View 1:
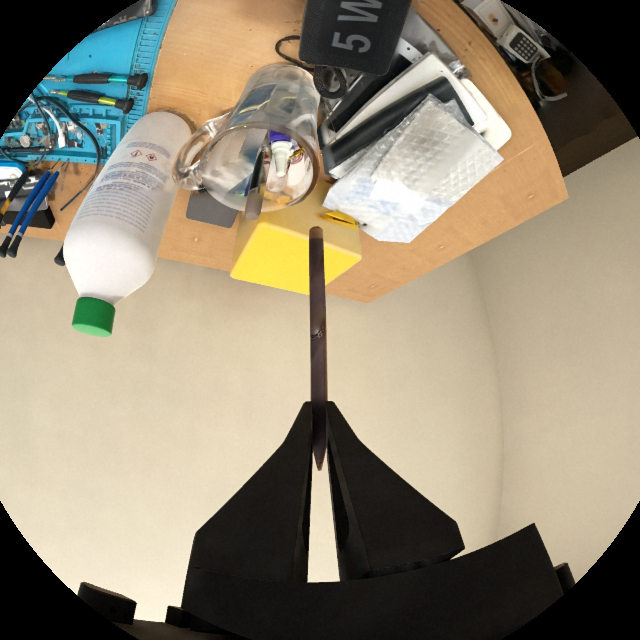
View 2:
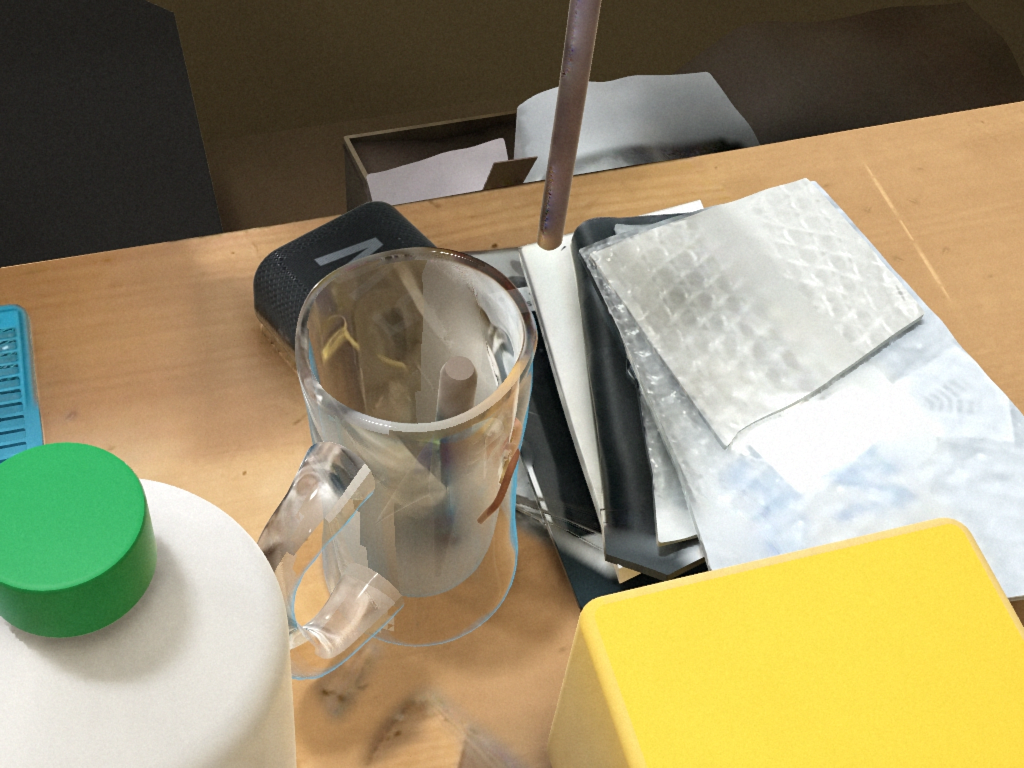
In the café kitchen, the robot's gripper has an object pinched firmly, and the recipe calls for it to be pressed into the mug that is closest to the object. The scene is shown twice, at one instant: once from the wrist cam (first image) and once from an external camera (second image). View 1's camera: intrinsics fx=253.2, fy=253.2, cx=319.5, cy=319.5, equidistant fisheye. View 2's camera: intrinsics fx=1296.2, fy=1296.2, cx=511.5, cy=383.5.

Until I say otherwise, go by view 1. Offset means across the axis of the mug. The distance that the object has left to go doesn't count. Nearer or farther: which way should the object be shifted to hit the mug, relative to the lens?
Nearer

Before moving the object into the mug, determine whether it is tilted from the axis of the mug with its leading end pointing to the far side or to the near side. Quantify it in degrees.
0.9° to the near side

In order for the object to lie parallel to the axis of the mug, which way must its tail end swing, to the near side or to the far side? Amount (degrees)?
0.9° to the near side

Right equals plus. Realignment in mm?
-35.9 mm

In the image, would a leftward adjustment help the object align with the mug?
Yes

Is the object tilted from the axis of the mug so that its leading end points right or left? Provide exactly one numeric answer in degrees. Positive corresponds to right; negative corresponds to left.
0.3
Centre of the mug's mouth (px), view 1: (257, 174)
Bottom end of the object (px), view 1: (316, 229)
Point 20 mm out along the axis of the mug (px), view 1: (253, 197)
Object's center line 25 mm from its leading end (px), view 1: (316, 266)
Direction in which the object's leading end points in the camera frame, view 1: [-0.02, -0.95, 0.31]
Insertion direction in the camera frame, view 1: [-0.03, -0.94, 0.33]
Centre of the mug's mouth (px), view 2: (415, 334)
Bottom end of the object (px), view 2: (548, 243)
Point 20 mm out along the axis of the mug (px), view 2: (416, 290)
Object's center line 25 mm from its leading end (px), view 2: (558, 180)
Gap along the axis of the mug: 29.3 mm
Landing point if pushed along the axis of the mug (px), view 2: (539, 309)
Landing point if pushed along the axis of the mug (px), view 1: (315, 194)
